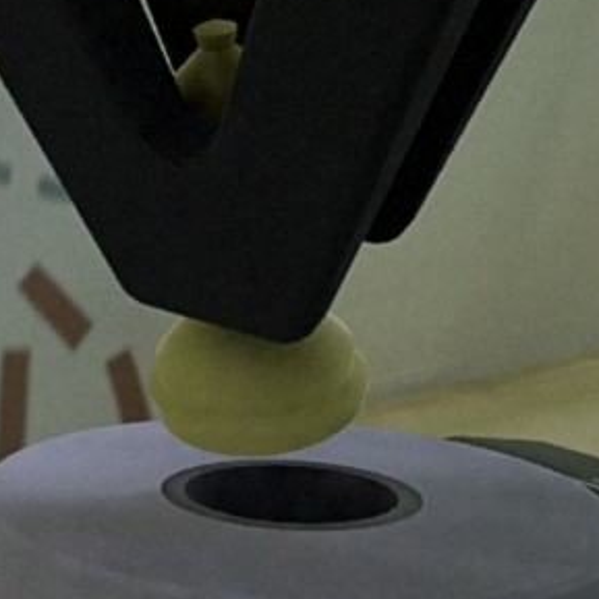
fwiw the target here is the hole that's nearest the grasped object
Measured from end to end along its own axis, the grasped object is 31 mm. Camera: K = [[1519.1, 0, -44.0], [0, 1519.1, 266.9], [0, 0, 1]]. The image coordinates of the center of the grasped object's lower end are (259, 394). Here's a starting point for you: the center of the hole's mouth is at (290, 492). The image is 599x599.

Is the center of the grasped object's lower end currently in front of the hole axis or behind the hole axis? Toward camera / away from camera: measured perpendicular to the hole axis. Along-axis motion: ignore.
in front
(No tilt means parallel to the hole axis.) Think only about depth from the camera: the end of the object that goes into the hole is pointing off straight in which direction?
Away from the camera
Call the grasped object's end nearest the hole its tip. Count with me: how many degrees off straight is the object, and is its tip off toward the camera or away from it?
23 degrees, away from the camera.
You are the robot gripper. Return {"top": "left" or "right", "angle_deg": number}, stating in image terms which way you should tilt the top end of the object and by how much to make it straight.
{"top": "right", "angle_deg": 5}
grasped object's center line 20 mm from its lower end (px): (241, 168)
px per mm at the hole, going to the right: 12.4
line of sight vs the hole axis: 74 degrees
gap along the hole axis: 9.5 mm
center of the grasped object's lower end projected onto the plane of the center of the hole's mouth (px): (255, 510)
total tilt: 24 degrees
